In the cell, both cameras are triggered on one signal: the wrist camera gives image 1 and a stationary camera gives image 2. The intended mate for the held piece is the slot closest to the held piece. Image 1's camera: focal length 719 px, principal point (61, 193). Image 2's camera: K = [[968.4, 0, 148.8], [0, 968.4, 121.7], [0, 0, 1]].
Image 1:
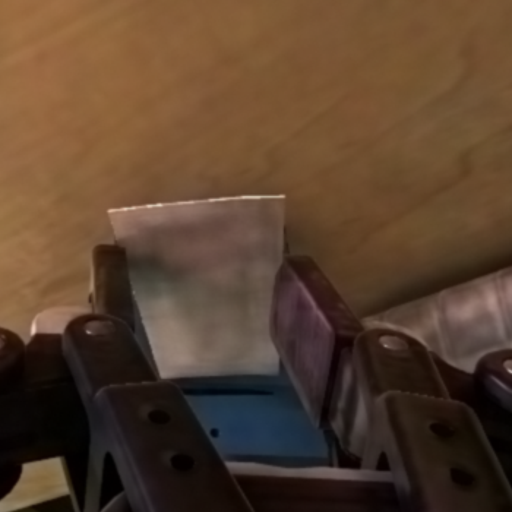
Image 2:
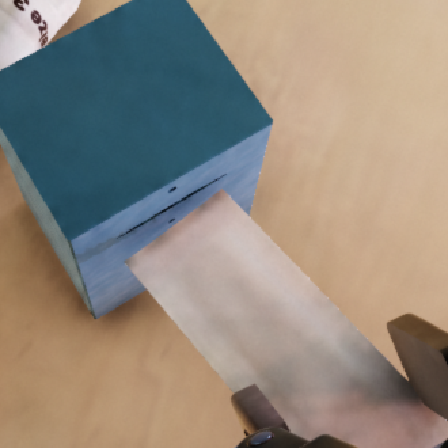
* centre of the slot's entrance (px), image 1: (212, 392)
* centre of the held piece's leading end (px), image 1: (218, 375)
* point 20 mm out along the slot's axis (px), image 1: (214, 353)
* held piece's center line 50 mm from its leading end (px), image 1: (208, 302)
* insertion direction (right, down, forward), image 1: [0.10, 0.75, 0.66]
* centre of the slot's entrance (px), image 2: (172, 205)
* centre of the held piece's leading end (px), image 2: (173, 225)
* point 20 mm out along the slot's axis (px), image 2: (209, 264)
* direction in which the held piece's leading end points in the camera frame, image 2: [-0.59, -0.62, 0.52]
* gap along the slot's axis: 4.3 mm
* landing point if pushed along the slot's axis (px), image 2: (165, 212)
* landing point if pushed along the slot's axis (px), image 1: (218, 383)
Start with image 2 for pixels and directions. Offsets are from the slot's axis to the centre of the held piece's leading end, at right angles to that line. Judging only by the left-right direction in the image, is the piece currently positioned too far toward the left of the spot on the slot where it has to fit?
Yes
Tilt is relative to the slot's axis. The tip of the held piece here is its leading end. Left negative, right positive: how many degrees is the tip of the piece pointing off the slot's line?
-8°
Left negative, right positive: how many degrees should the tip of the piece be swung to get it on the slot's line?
8°
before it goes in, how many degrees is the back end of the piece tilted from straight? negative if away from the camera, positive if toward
+12°
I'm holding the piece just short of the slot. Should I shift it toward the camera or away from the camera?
I should shift it toward the camera.
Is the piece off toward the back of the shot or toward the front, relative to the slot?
Toward the back
